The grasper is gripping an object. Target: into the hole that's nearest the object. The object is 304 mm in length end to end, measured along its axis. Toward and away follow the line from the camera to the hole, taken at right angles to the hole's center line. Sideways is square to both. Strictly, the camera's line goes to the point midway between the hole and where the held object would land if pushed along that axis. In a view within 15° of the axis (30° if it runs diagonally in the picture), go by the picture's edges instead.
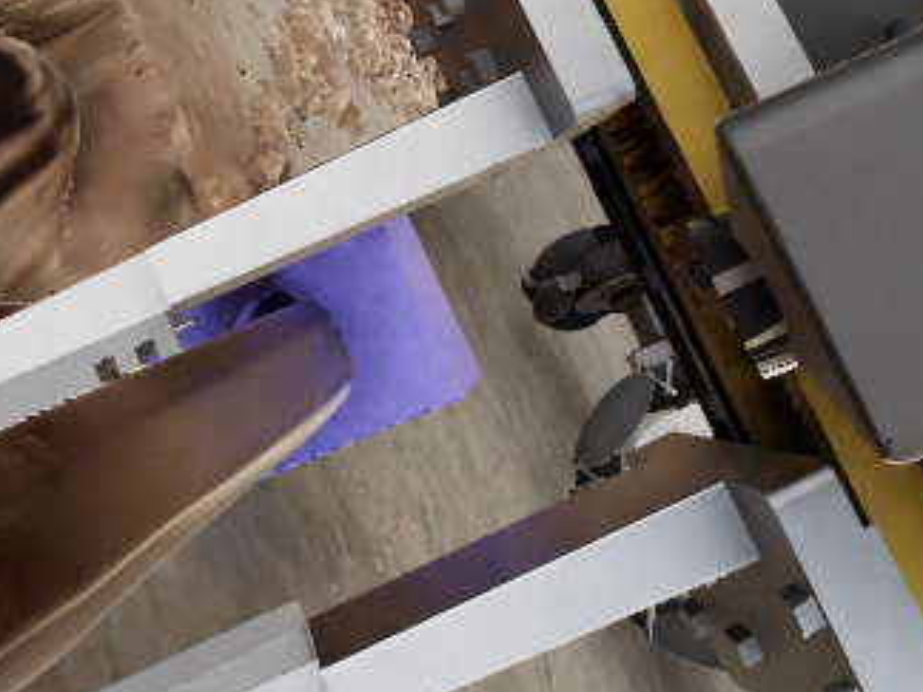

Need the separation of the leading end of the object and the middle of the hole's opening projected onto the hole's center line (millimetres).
1.6 mm
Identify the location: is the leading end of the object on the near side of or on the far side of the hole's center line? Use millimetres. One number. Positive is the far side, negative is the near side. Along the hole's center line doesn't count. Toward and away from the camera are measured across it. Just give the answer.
-8.3
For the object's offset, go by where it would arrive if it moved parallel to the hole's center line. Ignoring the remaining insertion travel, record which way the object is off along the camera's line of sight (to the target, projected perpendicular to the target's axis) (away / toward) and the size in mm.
Toward, 8.3 mm
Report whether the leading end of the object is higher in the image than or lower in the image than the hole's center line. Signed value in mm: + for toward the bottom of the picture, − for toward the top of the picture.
6.2
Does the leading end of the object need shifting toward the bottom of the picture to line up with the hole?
No
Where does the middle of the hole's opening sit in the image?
[279, 347]
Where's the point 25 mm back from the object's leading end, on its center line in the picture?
[293, 365]
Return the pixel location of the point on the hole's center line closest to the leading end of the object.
[277, 348]
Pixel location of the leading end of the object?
[311, 354]
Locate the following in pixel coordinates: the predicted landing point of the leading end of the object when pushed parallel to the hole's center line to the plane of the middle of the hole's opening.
[313, 353]
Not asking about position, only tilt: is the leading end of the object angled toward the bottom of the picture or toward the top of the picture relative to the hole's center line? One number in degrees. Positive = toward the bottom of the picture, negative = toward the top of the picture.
0
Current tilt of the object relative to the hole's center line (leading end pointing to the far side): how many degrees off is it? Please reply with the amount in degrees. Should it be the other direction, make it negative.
5
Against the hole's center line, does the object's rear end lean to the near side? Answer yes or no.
Yes
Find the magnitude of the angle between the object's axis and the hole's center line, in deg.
5°
